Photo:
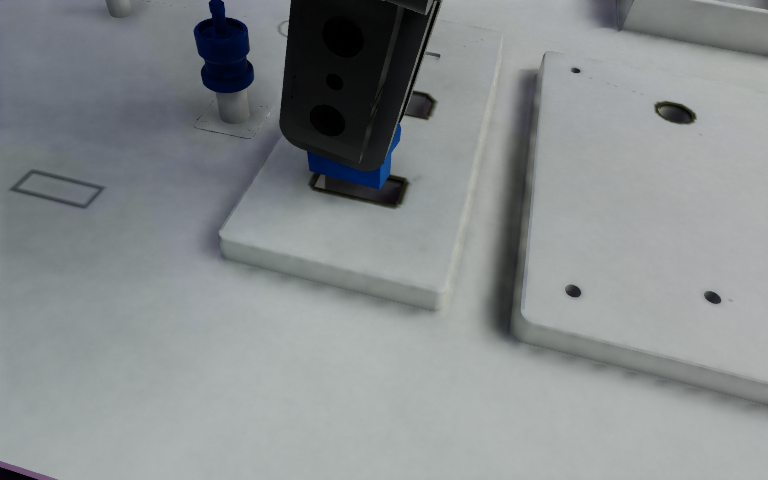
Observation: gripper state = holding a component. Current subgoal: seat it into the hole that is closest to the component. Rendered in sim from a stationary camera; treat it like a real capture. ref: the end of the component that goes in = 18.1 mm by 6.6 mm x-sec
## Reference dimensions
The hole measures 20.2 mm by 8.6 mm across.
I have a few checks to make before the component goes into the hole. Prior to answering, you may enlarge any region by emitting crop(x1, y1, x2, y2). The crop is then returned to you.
crop(260, 90, 460, 290)
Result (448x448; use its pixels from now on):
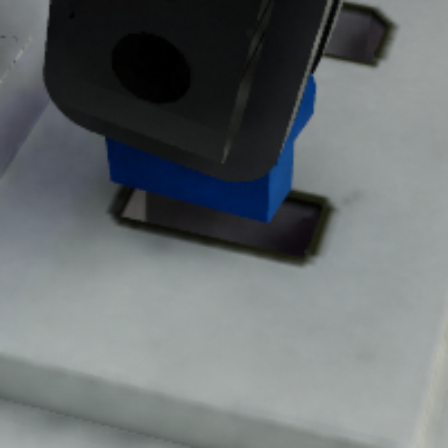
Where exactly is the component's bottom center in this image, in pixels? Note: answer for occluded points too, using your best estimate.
[201, 184]
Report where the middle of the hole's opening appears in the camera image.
[221, 208]
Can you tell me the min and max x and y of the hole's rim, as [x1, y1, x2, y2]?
[117, 163, 322, 256]
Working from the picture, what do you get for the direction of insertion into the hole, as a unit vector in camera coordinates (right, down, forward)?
[-0.07, 0.66, 0.75]
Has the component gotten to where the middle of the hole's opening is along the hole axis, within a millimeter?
No
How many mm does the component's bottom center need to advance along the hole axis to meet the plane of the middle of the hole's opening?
4 mm
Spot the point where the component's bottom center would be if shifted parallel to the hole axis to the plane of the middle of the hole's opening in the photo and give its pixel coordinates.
[200, 209]
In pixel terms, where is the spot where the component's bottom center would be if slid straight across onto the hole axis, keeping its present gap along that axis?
[222, 183]
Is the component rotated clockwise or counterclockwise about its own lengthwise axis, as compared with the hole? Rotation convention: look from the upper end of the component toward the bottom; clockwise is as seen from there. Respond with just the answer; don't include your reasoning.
Clockwise
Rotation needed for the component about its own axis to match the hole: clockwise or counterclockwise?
Counterclockwise
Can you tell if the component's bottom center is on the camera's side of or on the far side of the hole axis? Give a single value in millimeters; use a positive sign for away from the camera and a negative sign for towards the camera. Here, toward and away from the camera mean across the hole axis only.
0
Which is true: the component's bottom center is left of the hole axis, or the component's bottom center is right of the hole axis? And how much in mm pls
2 mm left
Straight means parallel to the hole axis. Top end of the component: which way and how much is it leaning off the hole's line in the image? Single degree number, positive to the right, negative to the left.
-3°
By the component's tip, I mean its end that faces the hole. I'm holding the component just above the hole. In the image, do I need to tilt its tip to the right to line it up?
No
